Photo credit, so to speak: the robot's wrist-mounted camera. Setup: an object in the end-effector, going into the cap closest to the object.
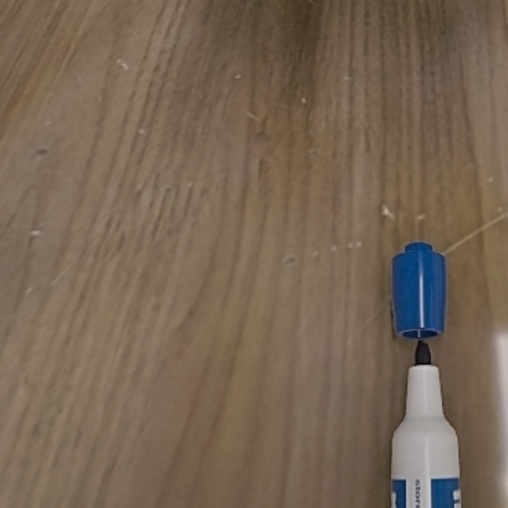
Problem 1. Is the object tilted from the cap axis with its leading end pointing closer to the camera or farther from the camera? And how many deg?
0°
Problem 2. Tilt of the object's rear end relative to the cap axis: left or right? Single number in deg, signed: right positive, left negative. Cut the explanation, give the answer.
0
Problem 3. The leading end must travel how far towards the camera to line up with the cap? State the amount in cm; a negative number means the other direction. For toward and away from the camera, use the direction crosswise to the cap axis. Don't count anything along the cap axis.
0.18
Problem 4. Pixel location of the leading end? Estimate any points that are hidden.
(421, 338)
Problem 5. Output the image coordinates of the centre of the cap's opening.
(420, 334)
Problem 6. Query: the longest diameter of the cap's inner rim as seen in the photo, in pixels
35 px
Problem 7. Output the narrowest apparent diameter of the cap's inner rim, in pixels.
8 px
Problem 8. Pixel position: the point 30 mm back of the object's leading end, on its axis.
(423, 450)
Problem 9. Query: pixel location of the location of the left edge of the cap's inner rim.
(402, 334)
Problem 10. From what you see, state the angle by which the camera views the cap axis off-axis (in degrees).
78°
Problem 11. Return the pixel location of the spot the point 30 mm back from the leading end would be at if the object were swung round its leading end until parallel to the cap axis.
(423, 450)
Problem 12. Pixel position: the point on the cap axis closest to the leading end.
(420, 336)
